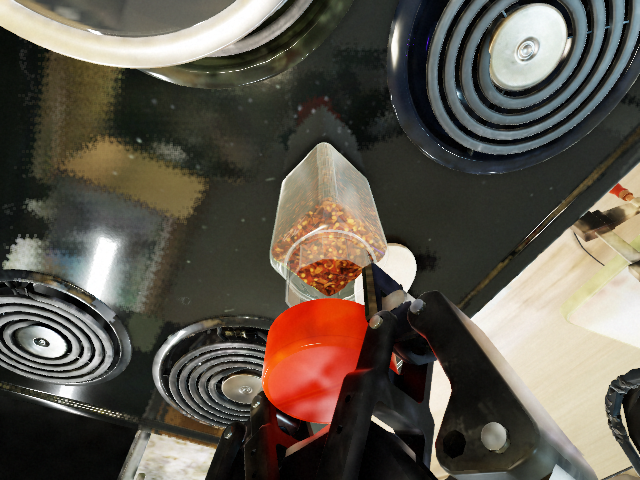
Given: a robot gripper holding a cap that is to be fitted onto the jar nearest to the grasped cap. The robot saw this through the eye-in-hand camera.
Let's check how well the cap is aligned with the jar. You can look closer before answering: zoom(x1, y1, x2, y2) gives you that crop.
zoom(240, 250, 440, 450)
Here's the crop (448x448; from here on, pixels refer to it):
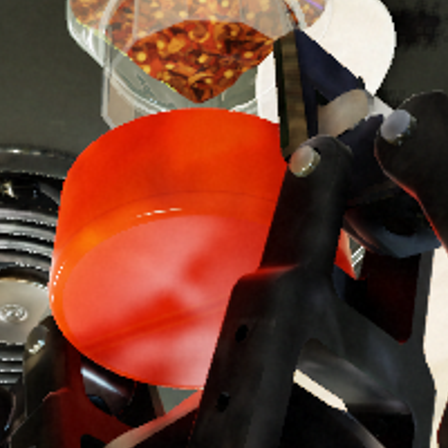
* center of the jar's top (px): (205, 99)
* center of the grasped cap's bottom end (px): (200, 210)
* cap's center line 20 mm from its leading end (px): (201, 298)
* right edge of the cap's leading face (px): (340, 206)
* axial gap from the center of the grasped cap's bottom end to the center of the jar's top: 32.9 mm
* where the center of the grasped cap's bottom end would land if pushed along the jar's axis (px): (195, 100)
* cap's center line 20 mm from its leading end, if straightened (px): (204, 297)
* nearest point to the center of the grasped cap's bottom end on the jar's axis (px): (212, 209)
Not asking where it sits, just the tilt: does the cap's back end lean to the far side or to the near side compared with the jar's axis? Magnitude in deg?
0°
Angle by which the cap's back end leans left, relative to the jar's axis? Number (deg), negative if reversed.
1
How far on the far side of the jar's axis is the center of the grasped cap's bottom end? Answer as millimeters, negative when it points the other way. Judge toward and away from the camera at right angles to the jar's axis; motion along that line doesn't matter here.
0.1
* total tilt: 1°
